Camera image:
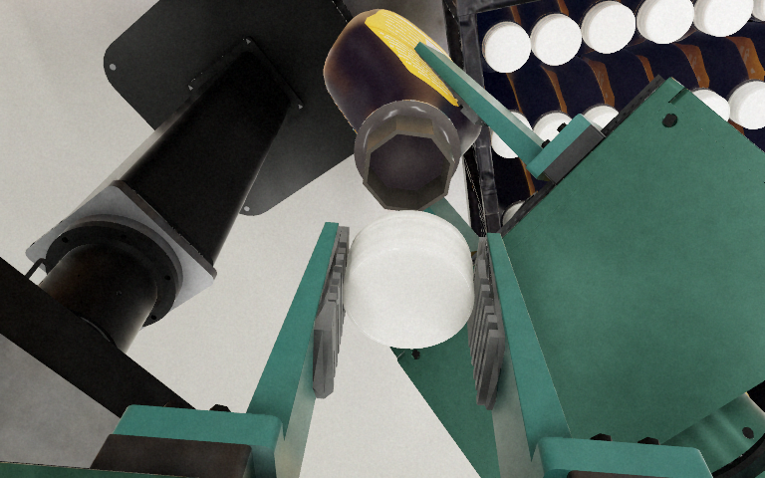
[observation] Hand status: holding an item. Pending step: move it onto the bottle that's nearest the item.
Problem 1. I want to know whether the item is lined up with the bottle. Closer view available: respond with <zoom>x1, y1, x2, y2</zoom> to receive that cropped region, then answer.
<zoom>260, 50, 530, 320</zoom>
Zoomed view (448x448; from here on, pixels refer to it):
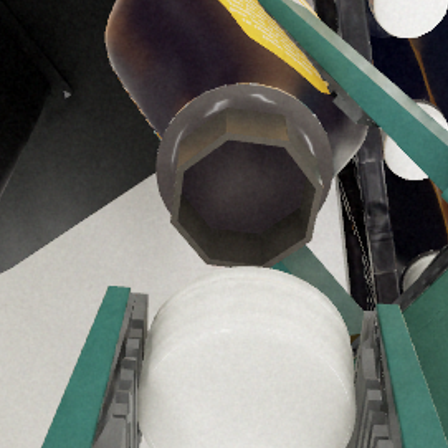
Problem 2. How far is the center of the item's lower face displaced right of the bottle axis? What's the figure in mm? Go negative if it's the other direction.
-1.2
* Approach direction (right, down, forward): [0.01, -0.53, 0.85]
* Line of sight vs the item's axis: 35 degrees
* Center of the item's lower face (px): (248, 353)
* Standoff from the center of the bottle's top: 31.1 mm
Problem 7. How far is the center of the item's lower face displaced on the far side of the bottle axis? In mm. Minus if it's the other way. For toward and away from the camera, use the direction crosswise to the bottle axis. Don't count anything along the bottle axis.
14.7
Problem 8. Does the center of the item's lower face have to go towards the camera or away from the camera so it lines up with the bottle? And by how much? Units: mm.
Towards, 14.7 mm
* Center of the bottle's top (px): (245, 205)
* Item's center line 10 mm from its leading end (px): (246, 386)
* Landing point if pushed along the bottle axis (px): (243, 269)
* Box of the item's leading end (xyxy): [147, 264, 350, 431]
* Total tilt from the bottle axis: 4 degrees
